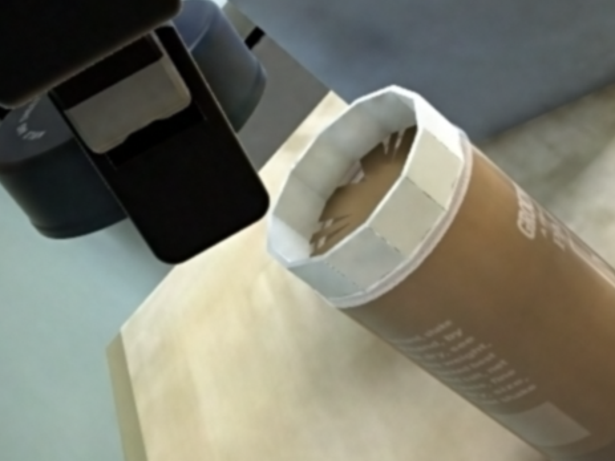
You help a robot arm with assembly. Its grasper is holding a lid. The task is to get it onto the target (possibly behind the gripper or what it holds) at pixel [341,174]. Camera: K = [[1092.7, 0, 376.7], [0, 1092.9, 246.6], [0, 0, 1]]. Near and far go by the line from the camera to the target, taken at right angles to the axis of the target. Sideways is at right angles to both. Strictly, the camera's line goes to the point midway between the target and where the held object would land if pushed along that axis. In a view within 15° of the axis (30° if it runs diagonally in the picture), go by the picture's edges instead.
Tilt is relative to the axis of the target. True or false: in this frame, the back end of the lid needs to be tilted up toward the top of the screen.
False
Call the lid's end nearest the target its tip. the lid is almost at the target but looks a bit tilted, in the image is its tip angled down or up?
its tip is angled down.
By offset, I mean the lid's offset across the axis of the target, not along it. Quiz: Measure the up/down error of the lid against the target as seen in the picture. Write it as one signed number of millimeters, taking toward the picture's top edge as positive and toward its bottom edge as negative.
-18.7 mm
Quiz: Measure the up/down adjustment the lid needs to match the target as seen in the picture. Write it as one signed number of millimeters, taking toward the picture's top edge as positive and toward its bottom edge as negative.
+18.7 mm
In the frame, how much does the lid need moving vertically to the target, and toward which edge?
18.7 mm, toward the top edge
